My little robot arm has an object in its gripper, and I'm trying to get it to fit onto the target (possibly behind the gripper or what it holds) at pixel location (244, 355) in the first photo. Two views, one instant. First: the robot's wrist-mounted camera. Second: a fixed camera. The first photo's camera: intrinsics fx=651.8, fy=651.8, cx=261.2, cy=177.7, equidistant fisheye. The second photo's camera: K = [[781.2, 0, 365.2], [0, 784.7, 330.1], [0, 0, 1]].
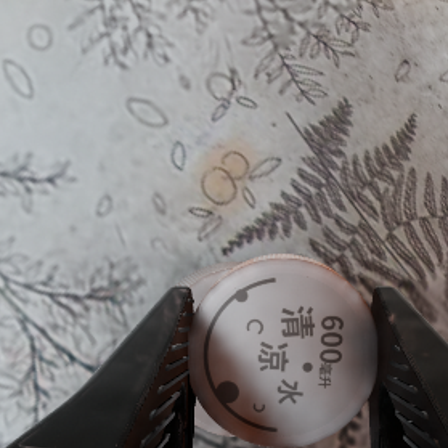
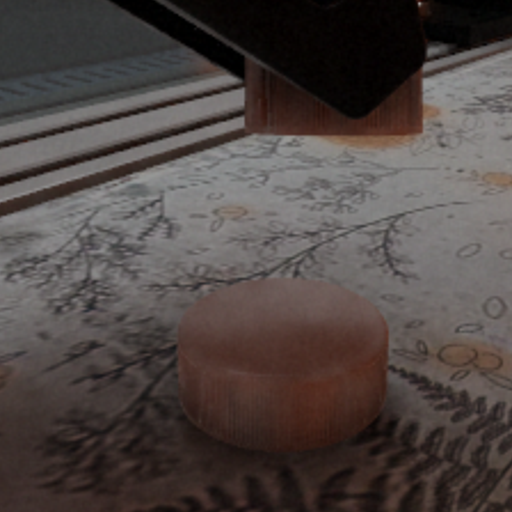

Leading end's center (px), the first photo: (281, 341)
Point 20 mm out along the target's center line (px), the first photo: (267, 374)
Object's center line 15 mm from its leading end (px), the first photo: (283, 355)
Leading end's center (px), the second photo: (334, 133)
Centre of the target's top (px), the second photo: (284, 321)
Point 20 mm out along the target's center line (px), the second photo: (283, 218)
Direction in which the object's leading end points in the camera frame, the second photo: [0.00, 0.96, 0.27]
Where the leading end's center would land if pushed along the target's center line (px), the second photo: (328, 313)
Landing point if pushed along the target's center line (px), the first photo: (239, 315)

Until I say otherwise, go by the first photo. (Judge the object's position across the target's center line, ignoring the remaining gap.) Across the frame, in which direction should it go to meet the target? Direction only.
right

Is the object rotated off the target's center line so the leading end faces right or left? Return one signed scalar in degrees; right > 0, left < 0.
14

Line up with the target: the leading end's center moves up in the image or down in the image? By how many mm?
Down, 8.8 mm

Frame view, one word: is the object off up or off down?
up

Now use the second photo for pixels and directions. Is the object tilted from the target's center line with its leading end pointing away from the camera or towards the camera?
Towards
